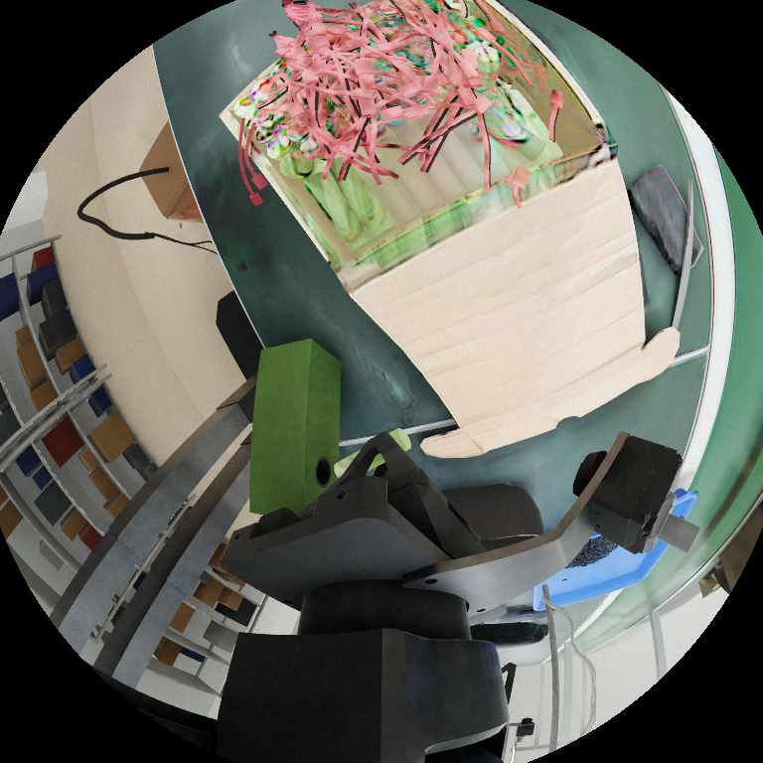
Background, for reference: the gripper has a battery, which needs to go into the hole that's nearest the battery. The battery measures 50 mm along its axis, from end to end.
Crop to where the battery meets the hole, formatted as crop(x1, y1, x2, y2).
crop(270, 420, 370, 520)
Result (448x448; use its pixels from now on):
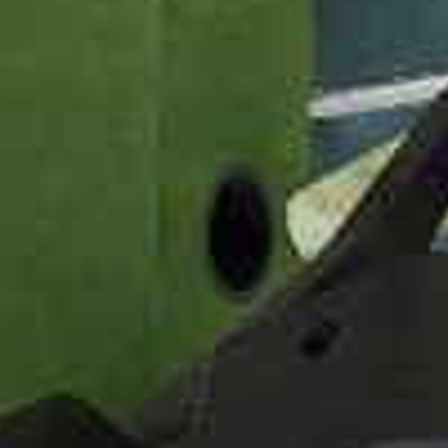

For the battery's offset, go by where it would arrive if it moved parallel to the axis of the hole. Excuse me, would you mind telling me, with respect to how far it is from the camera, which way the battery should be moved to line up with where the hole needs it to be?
Nearer the camera

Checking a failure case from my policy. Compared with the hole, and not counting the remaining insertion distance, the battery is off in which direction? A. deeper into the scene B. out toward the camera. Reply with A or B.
A

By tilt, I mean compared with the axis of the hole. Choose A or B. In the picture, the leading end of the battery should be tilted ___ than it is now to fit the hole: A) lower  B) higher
B
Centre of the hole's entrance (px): (240, 233)
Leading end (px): (314, 239)
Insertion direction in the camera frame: [-0.95, 0.11, 0.30]

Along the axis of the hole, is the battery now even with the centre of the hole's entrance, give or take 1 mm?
No
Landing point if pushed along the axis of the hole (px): (256, 237)
